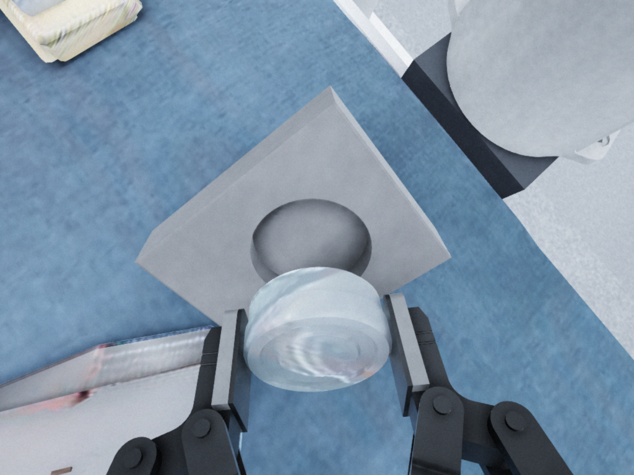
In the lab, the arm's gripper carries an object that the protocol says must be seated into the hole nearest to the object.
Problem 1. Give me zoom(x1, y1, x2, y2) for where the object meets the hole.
zoom(180, 170, 410, 400)
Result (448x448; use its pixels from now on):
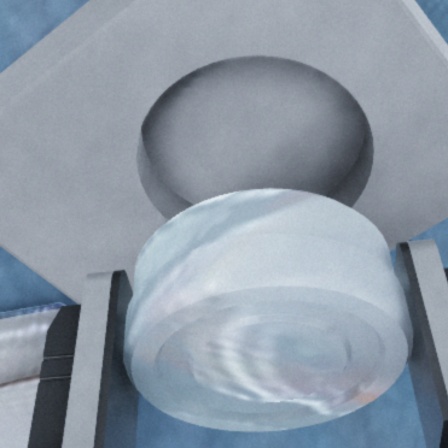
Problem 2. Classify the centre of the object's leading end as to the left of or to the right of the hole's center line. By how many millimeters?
right, 0.3 mm
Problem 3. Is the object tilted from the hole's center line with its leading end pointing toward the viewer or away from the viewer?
toward
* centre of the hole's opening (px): (255, 160)
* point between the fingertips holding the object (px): (265, 296)
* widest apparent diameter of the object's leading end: 251 px
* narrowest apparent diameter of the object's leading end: 151 px
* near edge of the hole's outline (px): (249, 55)
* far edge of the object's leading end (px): (266, 336)
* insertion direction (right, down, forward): [-0.04, -0.55, 0.84]
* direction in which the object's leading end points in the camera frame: [-0.07, -0.68, 0.73]
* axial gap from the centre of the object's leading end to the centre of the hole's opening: 37.2 mm
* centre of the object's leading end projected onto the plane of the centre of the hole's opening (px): (257, 162)
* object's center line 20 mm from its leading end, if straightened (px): (267, 346)
